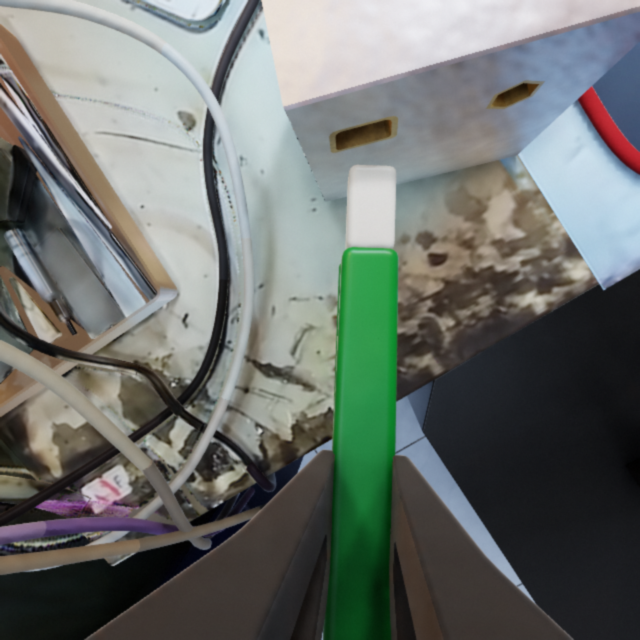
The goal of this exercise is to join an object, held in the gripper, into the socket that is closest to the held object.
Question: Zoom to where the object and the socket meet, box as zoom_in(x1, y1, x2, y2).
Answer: zoom_in(210, 10, 600, 400)
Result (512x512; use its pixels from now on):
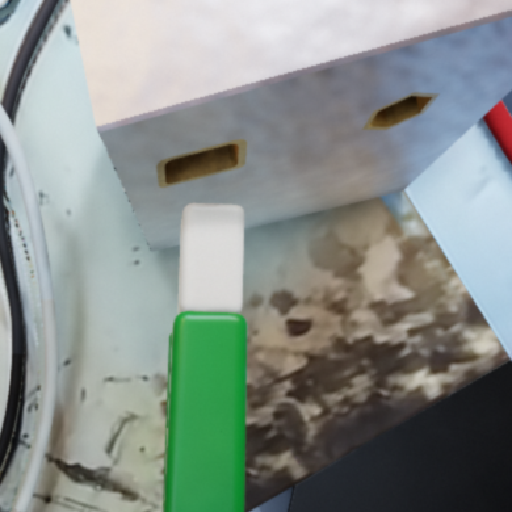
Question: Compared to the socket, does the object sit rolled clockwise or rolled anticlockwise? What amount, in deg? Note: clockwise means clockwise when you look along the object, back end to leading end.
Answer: 7° clockwise
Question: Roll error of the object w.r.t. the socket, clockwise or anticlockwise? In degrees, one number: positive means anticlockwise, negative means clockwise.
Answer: -7
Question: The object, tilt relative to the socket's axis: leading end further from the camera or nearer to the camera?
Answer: Further
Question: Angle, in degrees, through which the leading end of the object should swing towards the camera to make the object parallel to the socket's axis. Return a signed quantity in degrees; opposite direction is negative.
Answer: 9
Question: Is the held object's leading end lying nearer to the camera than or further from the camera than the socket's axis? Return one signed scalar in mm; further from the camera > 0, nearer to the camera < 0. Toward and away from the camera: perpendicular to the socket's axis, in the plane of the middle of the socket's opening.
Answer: -5.3
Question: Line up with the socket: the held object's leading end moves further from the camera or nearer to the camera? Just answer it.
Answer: Further
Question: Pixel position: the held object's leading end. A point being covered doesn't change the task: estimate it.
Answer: x=212, y=211
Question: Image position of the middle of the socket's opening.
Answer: x=201, y=164
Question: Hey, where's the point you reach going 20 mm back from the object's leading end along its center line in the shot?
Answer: x=208, y=335
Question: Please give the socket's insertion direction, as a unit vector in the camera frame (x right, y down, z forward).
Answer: [-0.20, -0.98, -0.04]
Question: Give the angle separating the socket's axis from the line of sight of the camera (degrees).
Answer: 68
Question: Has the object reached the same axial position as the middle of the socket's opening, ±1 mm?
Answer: No
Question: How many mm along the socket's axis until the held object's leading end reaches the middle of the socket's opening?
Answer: 9.7 mm
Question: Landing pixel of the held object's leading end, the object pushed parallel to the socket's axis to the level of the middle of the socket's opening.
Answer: x=200, y=150
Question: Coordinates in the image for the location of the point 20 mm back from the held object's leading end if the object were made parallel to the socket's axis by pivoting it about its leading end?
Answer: x=236, y=334
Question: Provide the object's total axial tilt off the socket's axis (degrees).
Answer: 15
